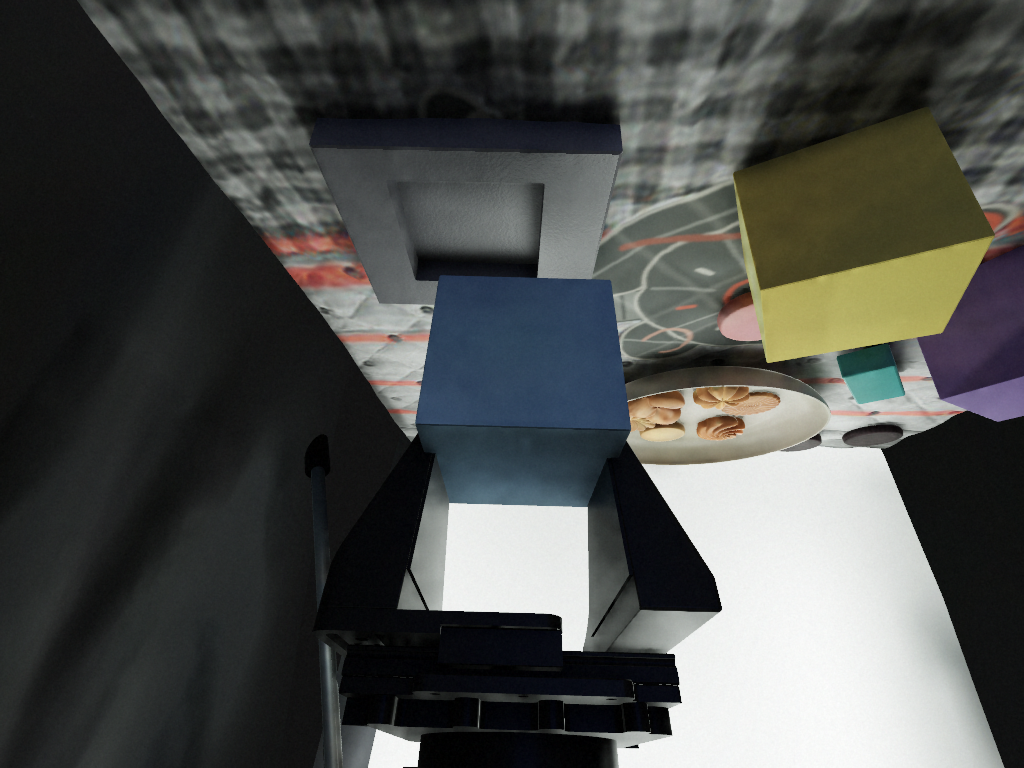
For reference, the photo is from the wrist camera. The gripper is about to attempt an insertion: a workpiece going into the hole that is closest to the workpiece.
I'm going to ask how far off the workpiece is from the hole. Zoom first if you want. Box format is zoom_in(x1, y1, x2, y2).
zoom_in(240, 0, 790, 550)
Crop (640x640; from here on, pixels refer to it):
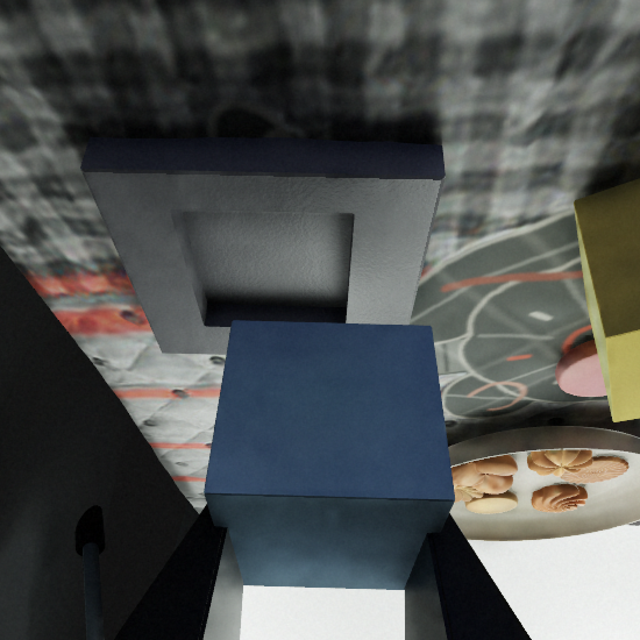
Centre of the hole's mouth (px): (269, 277)
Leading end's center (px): (328, 389)
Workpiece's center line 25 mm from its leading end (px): (327, 449)
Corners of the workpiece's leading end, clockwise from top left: (231, 319), (432, 324), (403, 442), (249, 438)
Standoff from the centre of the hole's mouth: 46.8 mm
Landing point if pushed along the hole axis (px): (331, 282)
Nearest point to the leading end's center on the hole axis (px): (259, 384)
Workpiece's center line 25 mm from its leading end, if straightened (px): (326, 455)
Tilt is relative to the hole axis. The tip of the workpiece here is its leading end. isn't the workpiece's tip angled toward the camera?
no
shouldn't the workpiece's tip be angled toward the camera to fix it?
yes
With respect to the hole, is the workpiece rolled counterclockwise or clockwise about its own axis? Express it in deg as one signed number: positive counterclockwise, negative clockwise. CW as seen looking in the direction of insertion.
-0.4
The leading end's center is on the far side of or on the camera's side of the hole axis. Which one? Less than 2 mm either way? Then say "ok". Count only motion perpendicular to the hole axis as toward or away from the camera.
ok
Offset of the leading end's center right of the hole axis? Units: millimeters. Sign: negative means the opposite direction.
23.4
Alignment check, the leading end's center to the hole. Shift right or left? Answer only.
Left
